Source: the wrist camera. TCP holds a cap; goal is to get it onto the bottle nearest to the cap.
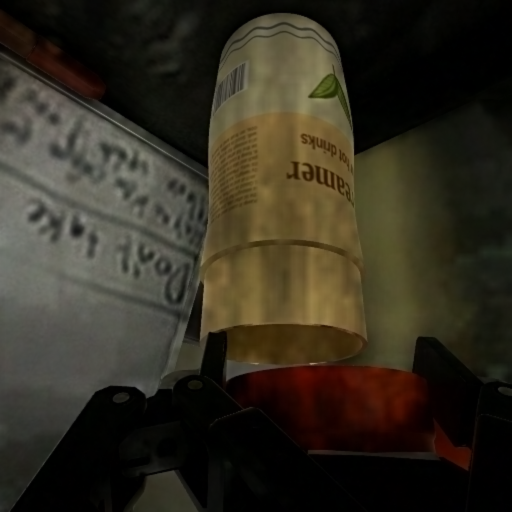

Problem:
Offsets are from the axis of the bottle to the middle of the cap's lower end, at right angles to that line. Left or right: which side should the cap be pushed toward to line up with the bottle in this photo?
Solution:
left
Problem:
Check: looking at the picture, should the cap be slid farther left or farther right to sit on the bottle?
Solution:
Farther left
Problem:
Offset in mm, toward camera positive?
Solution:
6.4 mm
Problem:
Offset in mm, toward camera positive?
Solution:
6.4 mm
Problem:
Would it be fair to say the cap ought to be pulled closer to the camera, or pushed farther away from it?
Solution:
pushed
